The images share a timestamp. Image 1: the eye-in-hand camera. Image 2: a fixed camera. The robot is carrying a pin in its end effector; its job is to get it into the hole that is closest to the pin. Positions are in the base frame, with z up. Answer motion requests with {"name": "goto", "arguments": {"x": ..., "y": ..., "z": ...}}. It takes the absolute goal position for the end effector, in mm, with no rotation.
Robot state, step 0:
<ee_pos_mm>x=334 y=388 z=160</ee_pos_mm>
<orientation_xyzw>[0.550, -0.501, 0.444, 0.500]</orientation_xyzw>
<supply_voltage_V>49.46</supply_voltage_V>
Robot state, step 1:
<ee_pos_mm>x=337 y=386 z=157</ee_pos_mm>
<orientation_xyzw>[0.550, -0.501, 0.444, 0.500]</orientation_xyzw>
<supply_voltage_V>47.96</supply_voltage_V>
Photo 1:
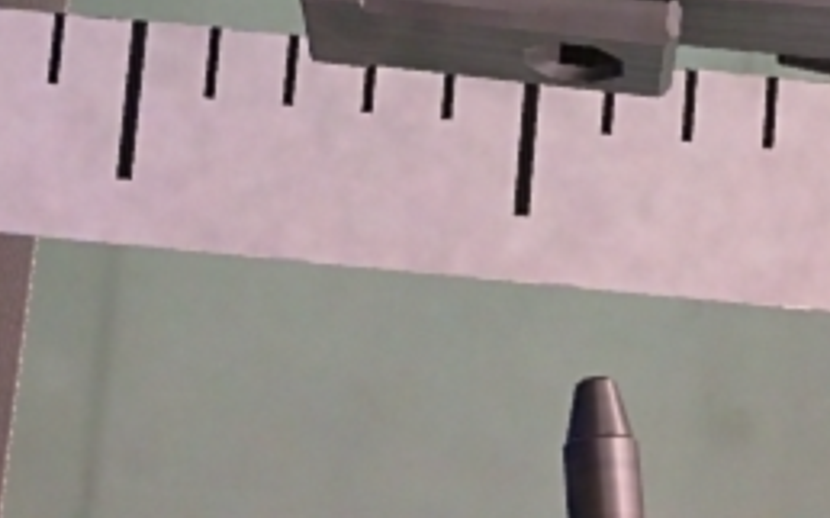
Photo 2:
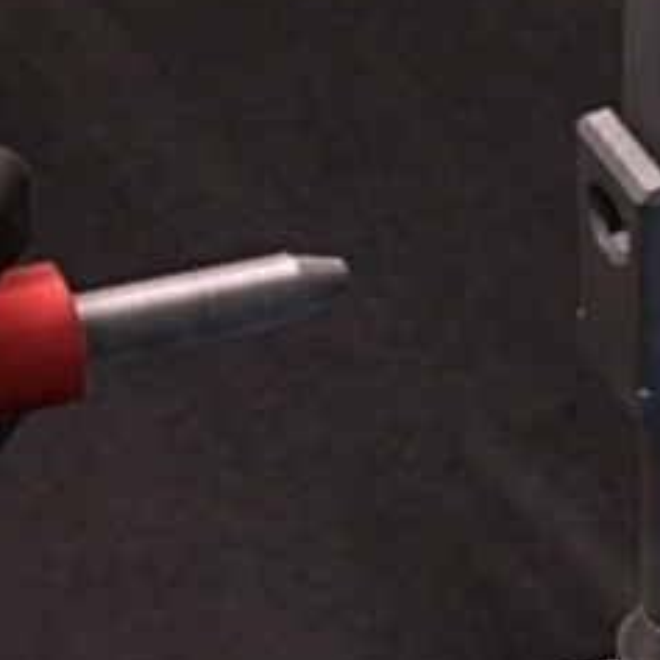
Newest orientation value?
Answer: [0.550, -0.501, 0.444, 0.500]

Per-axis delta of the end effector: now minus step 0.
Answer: x=3 y=-2 z=-3

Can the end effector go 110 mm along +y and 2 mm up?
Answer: {"name": "goto", "arguments": {"x": 337, "y": 496, "z": 159}}
